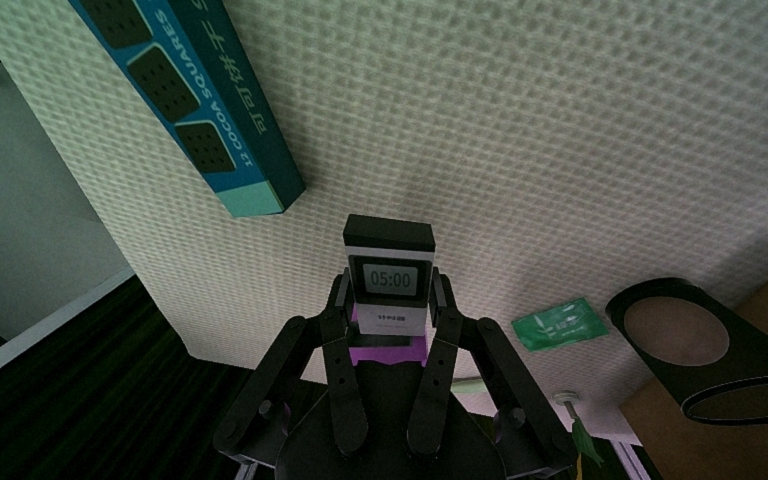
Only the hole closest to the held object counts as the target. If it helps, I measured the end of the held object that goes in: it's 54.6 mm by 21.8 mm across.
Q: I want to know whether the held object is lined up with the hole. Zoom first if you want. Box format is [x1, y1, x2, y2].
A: [270, 190, 480, 400]
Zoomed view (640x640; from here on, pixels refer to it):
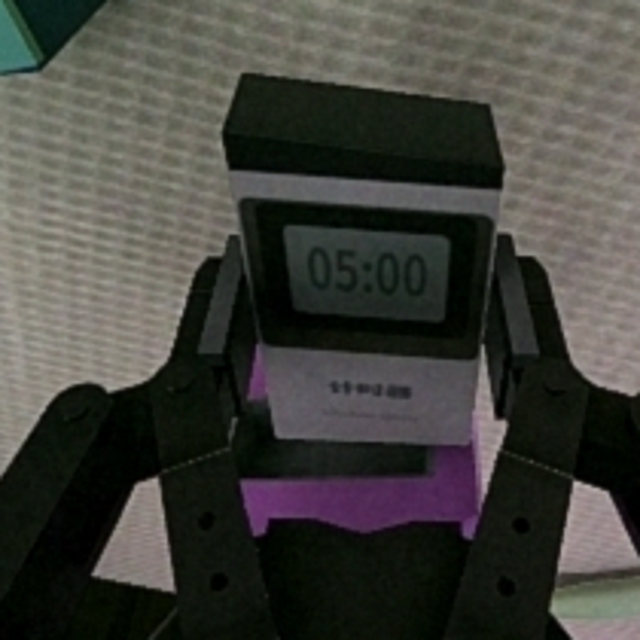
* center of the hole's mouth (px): (326, 434)
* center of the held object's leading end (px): (372, 407)
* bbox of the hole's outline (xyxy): [222, 392, 426, 479]
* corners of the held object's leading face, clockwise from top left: (283, 372), (462, 378), (470, 446), (274, 439)
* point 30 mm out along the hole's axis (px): (302, 369)
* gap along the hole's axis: 6 mm
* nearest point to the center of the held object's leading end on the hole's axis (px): (321, 422)
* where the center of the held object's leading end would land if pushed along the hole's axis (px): (376, 419)
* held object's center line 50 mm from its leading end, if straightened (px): (336, 286)

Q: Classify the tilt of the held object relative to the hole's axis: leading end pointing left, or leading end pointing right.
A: left

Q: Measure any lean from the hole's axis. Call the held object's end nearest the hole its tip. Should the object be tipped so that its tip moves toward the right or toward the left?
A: Its tip should move toward the right.

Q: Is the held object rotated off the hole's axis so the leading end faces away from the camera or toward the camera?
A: away

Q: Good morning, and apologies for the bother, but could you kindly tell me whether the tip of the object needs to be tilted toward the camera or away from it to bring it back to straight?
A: Toward

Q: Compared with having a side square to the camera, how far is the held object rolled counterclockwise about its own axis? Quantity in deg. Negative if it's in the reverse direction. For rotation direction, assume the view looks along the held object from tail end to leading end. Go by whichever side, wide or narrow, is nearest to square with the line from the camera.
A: +1

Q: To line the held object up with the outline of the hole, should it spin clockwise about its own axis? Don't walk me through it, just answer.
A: yes
